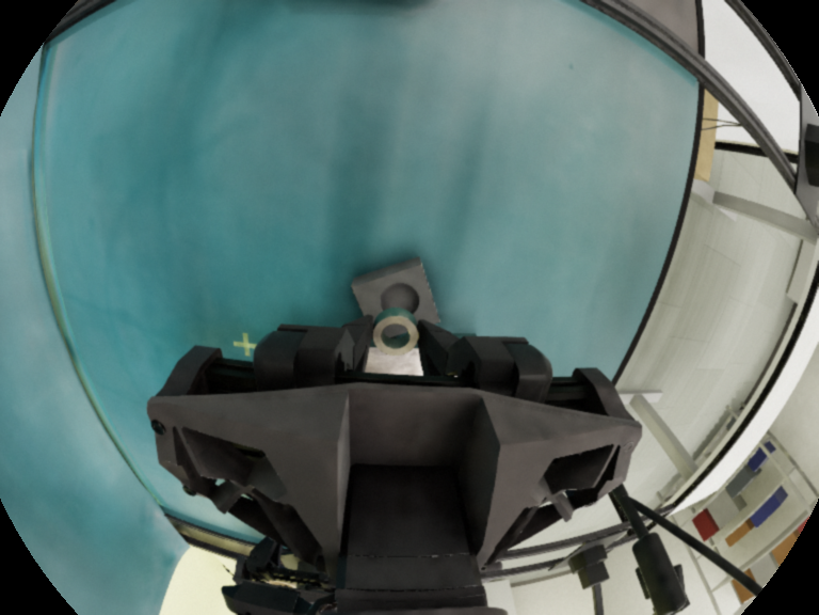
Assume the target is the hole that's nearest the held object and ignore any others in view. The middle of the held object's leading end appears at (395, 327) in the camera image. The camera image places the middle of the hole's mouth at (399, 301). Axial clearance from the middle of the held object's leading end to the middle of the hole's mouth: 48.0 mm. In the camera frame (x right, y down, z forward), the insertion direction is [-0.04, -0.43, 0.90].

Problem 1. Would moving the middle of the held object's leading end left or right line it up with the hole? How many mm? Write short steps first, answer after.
Leading end at (395, 327), hole at (399, 301)
Gap along the axis ≈ 48.0 mm
Pushed straight in, it lands at (395, 293)
Its miss has a component of 4.3 px left
Scale that way ≈ 1.41 px/mm
Offset = 4.3 / 1.41 = 3.0 mm
Final answer: 3.0 mm right
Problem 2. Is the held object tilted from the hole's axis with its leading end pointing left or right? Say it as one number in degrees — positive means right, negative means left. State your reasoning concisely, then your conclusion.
Leading end at (395, 327)
10 mm back along its center line: (395, 336)
If it were straight, that would be at (395, 336)
The difference has a component of 0.0 px left
At about 1.86 px/mm, that's 0.0 / 1.86 = 0.0 mm
Its tail end leans asin(0.0 / 10) = 0° that way
Final answer: 0
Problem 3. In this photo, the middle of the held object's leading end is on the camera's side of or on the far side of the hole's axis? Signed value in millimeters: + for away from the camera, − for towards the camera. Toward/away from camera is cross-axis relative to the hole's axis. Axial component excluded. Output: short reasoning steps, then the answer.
Leading end at (395, 327), hole at (399, 301)
Gap along the axis ≈ 48.0 mm
Pushed straight in, it lands at (395, 293)
Its miss has a component of 7.7 px towards the camera
Scale that way ≈ 1.29 px/mm
Offset = 7.7 / 1.29 = 6.0 mm
Final answer: -6.0
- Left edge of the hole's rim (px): (380, 301)
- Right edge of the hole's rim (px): (419, 301)
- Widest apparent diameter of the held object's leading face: 44 px
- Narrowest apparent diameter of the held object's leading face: 38 px
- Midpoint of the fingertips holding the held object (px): (395, 329)
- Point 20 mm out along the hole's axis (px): (400, 314)
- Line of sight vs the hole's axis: 25°
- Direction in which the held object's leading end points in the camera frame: [-0.04, -0.42, 0.90]
